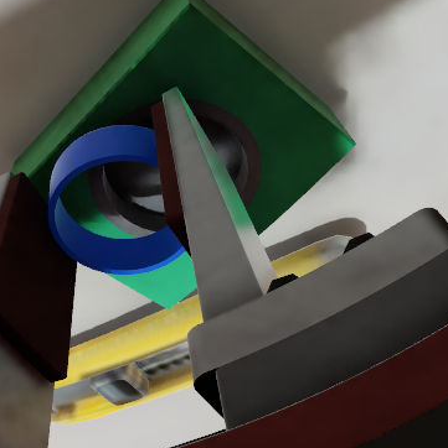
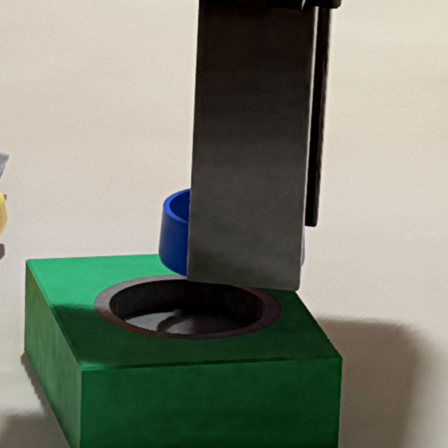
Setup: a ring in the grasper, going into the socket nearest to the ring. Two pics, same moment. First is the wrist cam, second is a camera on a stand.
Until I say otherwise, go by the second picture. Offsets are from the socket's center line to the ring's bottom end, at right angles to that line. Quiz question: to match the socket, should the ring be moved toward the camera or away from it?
Toward it
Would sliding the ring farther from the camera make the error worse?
Yes
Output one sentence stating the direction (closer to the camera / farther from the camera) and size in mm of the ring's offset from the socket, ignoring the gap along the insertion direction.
The ring is 8.4 mm farther from the camera.
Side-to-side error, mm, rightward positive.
9.4 mm
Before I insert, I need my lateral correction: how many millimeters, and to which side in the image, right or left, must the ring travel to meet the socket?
9.4 mm, left
